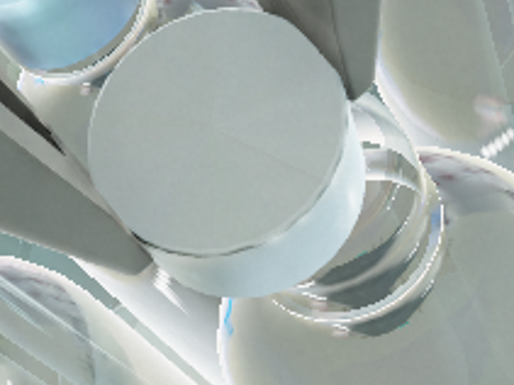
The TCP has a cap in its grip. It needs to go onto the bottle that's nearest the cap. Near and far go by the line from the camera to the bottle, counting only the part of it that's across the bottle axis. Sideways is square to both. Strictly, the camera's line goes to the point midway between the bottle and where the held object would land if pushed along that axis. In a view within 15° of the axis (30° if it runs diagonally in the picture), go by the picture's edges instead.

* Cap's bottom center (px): x=244, y=183
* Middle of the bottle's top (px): x=305, y=169
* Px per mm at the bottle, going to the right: 8.4
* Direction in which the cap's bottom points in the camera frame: [0.31, 0.25, 0.92]
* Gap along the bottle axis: 0.0060 m
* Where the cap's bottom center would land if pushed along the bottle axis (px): x=261, y=206
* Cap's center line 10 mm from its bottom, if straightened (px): x=214, y=142
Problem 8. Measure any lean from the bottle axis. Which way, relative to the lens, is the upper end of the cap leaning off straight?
Toward the lens
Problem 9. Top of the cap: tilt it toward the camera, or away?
Away
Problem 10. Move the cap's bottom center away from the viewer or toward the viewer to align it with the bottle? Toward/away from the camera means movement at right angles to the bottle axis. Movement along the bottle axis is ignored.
Away
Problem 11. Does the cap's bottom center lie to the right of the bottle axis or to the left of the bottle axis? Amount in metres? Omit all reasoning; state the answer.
0.0069 m left
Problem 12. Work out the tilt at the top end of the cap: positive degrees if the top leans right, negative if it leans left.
+3°
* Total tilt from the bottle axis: 11°
